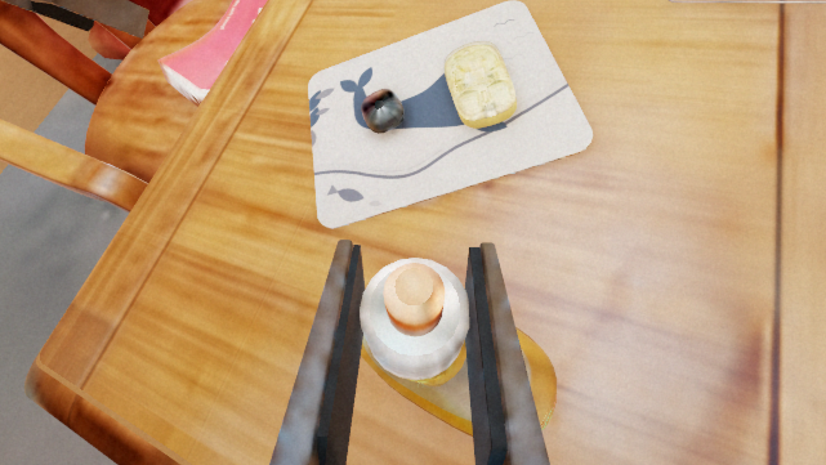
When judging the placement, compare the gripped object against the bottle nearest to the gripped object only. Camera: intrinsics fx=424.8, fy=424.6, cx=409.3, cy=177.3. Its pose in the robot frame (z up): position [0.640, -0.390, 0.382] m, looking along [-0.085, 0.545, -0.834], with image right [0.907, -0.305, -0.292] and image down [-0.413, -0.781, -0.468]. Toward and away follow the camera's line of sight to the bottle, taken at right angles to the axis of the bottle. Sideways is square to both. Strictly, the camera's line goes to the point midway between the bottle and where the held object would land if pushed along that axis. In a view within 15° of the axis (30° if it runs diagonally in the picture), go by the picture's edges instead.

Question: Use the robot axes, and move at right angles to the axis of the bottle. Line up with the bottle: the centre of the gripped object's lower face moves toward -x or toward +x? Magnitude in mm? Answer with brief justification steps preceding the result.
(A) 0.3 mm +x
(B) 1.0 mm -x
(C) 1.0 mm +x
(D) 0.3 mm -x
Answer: Move toward the bottom of the picture ≈ 2.6 mm, along [-0.76, -0.65, 0.00]
Move away from the viewer ≈ -1.5 mm, along [-0.65, 0.76, 0.00]
x: 2.6 × -0.76 + -1.5 × -0.65 = -1.0 mm
Answer: B
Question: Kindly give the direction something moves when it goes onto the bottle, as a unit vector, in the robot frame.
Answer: [0.00, 0.00, -1.00]
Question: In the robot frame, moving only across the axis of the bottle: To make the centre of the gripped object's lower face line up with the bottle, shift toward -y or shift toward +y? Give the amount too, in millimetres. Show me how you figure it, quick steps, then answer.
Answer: Move toward the bottom of the picture ≈ 2.6 mm, along [-0.76, -0.65, 0.00]
Move away from the viewer ≈ -1.5 mm, along [-0.65, 0.76, 0.00]
y: 2.6 × -0.65 + -1.5 × 0.76 = -2.8 mm
Answer: 2.8 mm -y
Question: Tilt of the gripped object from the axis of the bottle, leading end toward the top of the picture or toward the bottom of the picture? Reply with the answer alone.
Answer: down
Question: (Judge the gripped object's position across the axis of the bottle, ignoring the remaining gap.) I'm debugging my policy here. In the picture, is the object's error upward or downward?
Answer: Upward
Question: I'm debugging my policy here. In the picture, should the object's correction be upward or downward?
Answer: Downward
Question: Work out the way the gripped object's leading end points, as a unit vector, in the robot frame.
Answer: [-0.28, 0.01, -0.96]
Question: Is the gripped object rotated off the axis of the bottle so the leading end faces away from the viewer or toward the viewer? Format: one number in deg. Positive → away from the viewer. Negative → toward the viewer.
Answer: 11
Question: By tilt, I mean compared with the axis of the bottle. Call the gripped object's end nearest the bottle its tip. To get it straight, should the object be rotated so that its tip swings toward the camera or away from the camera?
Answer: Toward the camera
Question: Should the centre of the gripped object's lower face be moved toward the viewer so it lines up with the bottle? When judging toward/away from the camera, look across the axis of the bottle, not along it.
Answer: yes
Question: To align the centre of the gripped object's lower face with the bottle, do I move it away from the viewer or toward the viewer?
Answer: toward
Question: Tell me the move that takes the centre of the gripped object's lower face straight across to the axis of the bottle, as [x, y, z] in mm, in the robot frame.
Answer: [-1.0, -2.9, 0.0]
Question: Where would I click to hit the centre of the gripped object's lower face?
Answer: (415, 325)
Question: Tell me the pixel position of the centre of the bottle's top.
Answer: (420, 338)
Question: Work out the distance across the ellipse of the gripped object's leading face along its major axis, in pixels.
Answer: 102
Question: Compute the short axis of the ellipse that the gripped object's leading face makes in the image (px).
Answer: 98
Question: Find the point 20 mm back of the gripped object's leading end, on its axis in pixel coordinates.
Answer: (414, 306)
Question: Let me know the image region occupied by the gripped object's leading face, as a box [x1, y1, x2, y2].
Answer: [366, 278, 465, 379]
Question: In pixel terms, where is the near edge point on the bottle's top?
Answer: (454, 359)
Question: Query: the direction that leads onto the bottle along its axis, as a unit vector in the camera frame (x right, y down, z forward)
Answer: [0.29, 0.47, 0.83]
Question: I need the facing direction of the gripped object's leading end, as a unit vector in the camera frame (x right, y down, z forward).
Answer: [0.02, 0.55, 0.83]
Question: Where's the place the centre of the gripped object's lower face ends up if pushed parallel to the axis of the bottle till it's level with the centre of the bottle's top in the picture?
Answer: (420, 328)
